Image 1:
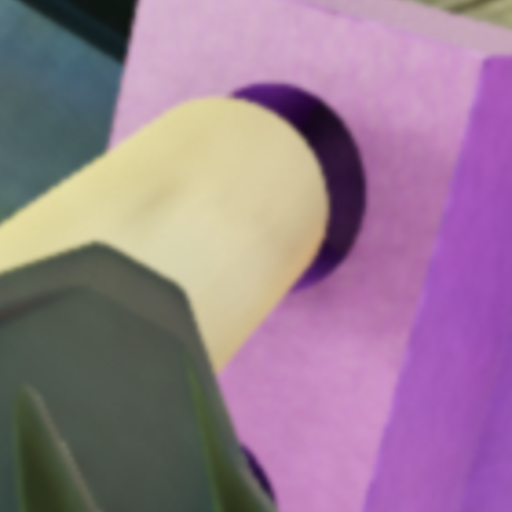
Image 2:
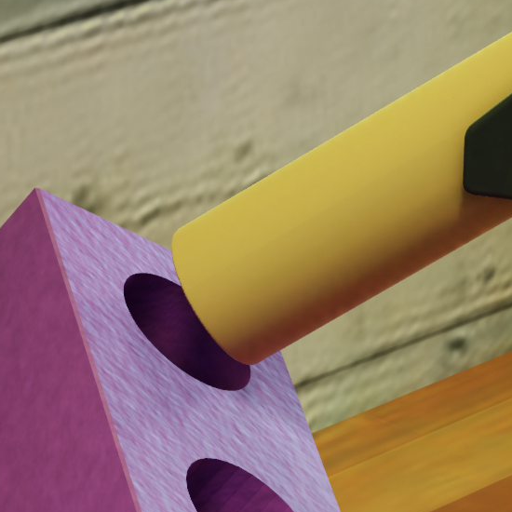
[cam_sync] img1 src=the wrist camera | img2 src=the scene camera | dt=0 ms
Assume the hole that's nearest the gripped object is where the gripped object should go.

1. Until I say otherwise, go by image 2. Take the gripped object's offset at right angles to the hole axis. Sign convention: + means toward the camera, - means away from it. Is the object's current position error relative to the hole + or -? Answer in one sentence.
The error is +.

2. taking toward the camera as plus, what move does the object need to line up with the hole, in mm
-2 mm

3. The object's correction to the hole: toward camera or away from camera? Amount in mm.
Away from camera, 2 mm.

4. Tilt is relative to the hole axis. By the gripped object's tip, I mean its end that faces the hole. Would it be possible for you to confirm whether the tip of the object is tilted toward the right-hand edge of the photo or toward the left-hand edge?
It is tilted toward the left-hand edge.

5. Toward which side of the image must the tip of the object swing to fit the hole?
Right
